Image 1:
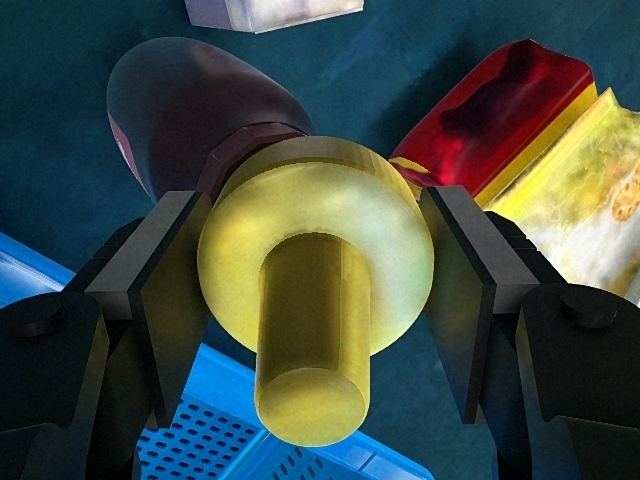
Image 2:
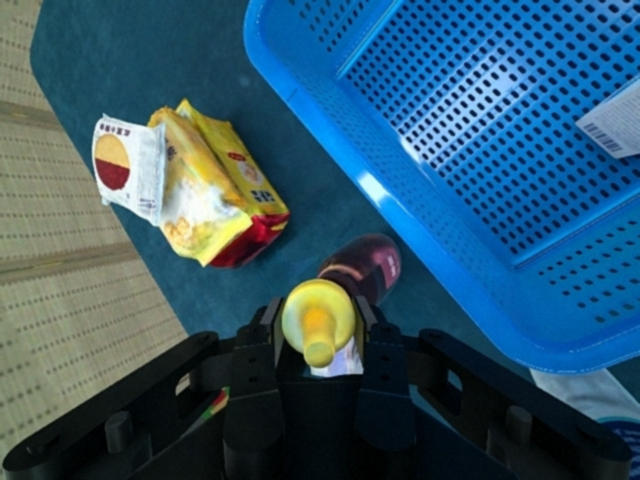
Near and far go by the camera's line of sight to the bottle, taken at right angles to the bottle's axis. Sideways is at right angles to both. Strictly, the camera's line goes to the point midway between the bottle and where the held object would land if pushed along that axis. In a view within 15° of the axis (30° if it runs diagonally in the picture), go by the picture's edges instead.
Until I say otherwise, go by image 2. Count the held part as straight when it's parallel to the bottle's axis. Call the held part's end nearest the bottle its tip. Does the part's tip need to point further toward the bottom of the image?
Yes
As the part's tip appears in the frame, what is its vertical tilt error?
Tip tilted up
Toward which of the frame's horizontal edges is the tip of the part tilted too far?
Toward the top edge
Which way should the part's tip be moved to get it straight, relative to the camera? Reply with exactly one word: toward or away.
toward
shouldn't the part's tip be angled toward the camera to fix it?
yes
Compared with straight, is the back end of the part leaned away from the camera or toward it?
Toward the camera
